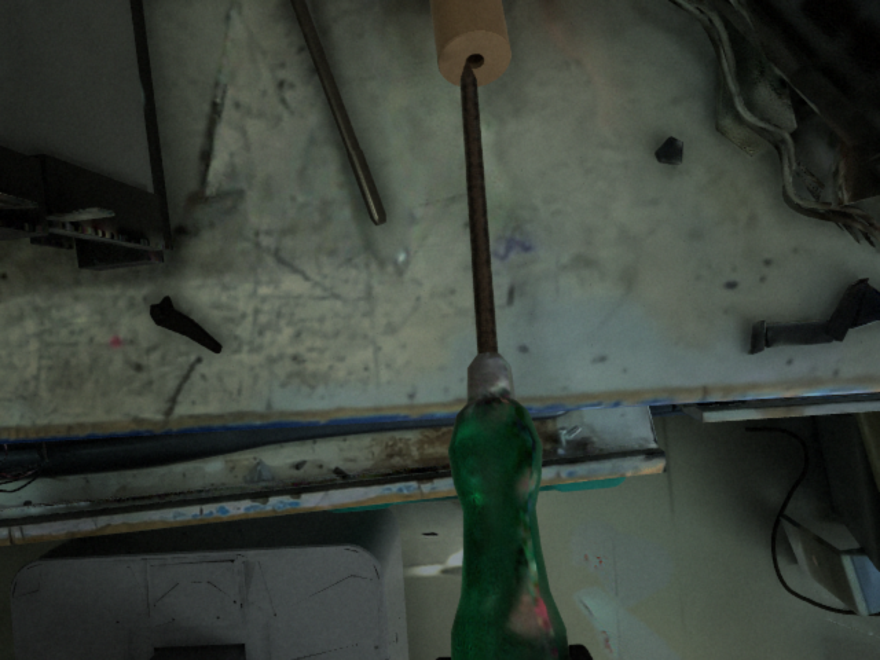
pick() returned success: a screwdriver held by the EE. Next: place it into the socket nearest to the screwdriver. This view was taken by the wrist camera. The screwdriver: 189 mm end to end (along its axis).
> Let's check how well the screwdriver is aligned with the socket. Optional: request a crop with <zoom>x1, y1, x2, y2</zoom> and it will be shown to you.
<zoom>360, 0, 540, 180</zoom>
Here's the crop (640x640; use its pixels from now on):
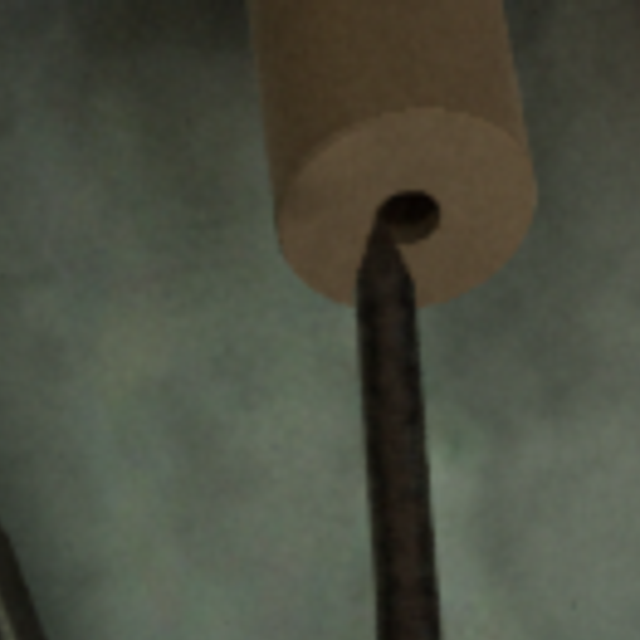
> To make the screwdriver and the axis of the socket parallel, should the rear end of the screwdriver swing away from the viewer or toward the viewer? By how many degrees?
away, 0.8 deg
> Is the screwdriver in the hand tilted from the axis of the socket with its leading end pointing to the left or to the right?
right
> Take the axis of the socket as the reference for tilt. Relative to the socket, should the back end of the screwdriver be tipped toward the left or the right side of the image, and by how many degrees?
Toward the right side, 3.3 degrees
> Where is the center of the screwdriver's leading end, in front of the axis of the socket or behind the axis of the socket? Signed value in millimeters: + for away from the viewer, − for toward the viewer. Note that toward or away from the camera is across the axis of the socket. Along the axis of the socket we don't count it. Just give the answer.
-4.7
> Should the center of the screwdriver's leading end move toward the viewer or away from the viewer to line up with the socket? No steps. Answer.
away
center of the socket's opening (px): x=406, y=218
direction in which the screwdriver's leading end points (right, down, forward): [-0.04, -0.93, 0.38]
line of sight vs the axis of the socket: 46.6 deg
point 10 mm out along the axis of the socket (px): x=421, y=312
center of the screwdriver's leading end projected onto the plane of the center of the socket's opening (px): x=372, y=182
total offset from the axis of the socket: 5.2 mm
